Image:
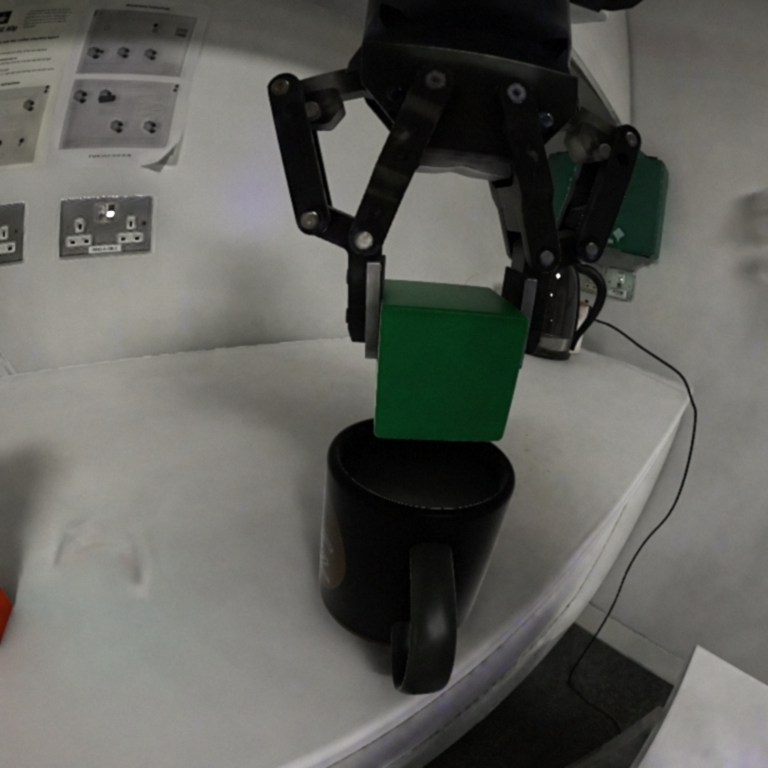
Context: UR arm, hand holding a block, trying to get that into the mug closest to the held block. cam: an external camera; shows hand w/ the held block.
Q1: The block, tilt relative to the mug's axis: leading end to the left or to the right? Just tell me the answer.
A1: Right
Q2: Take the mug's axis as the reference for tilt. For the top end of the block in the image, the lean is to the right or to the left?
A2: left
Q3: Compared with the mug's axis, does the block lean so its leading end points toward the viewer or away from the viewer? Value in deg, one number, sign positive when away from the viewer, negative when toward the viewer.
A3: 7
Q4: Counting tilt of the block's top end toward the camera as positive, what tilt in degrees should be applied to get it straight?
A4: -7°
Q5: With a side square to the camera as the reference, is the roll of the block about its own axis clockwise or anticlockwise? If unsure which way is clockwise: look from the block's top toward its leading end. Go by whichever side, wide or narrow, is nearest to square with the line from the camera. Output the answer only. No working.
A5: Anticlockwise
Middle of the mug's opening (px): (423, 454)
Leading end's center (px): (432, 409)
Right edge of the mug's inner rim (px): (507, 468)
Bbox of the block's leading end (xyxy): [373, 381, 502, 443]
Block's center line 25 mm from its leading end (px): (439, 354)
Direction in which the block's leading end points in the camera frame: [-0.06, 0.90, 0.44]
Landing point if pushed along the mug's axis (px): (423, 455)
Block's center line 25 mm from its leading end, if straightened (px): (441, 353)
